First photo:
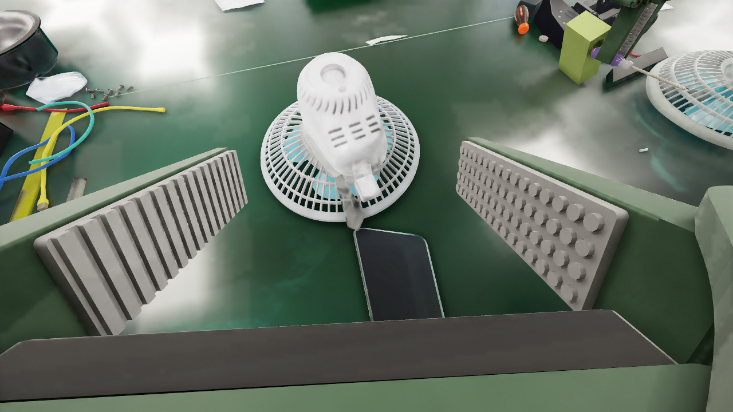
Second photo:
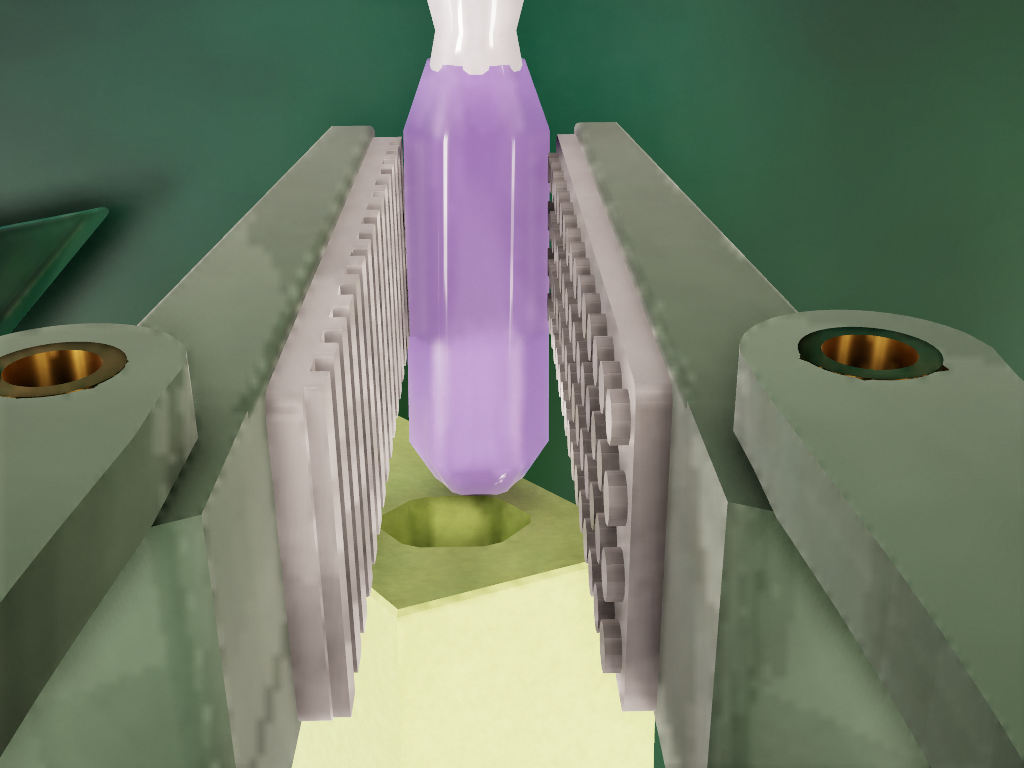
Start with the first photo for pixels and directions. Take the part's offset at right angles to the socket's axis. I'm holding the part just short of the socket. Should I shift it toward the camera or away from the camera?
I should shift it toward the camera.
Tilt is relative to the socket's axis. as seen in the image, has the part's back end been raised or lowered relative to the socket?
it's been raised.
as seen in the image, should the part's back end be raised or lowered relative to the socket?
it should be lowered.
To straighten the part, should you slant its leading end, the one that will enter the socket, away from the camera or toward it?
toward
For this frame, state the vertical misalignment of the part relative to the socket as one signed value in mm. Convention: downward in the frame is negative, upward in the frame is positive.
-8 mm
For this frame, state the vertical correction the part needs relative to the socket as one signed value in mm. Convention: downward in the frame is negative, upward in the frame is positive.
+8 mm
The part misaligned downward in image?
Yes
